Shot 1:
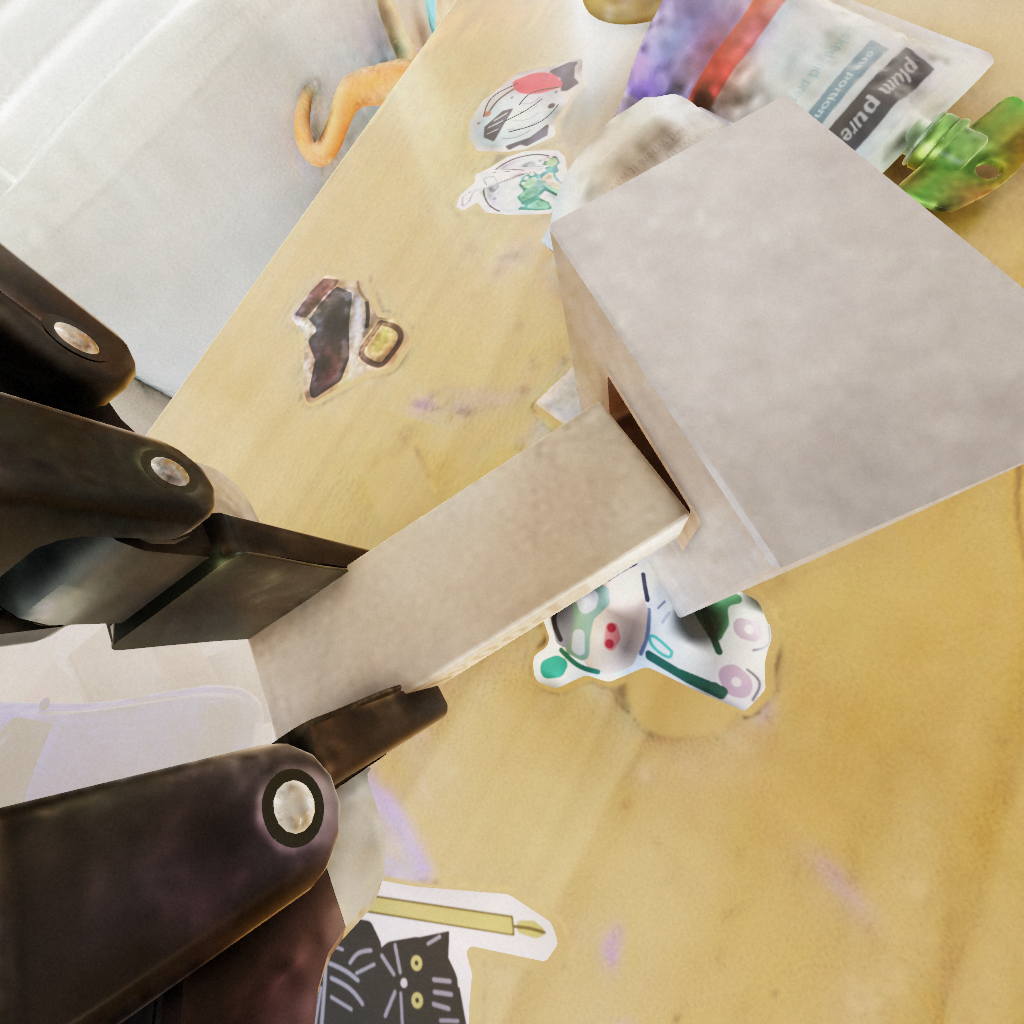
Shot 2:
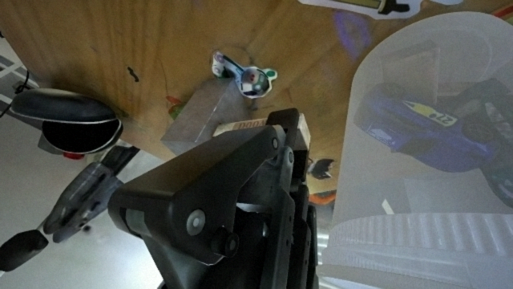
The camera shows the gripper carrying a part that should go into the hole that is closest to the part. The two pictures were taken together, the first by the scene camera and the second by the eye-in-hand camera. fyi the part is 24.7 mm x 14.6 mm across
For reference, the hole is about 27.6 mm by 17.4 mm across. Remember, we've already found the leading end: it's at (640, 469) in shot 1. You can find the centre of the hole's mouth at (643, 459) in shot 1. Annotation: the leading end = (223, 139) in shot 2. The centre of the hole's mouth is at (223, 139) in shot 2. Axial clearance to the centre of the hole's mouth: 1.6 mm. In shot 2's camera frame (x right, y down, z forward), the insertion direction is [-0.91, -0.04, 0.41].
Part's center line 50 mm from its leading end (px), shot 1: (406, 619)
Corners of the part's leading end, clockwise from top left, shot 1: (599, 398), (692, 514), (680, 536), (603, 436)
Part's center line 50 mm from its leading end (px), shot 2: (272, 135)
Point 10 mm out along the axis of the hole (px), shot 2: (232, 139)
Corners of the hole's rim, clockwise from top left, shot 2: (220, 122), (232, 141), (225, 155), (212, 137)
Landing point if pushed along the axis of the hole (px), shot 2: (221, 139)
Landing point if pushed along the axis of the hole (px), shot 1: (649, 465)
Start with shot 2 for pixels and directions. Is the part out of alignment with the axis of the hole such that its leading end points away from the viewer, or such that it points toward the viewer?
Away
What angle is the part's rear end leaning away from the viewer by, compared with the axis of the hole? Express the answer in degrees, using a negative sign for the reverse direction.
-5
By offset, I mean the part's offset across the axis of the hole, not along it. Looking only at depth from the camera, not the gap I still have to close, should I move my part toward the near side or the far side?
Toward the far side.
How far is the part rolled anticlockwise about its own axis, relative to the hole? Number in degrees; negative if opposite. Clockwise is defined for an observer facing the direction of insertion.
-1
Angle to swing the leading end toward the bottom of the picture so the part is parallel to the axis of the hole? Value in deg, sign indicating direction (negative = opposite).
-5
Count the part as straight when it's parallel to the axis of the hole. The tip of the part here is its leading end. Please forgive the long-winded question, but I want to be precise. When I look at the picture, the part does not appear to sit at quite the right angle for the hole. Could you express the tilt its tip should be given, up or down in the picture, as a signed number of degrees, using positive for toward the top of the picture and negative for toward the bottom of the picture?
+5°
